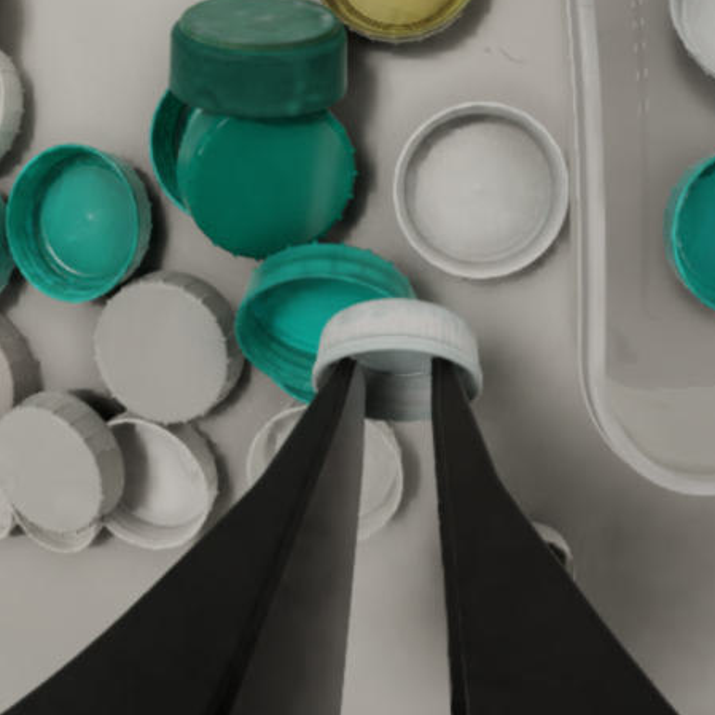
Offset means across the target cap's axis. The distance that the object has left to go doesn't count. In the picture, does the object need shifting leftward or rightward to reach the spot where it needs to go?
It needs shifting leftward.
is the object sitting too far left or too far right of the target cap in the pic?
too far right
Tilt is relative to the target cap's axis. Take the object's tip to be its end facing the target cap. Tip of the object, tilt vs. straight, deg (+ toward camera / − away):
9.0°
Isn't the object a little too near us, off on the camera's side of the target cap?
Yes
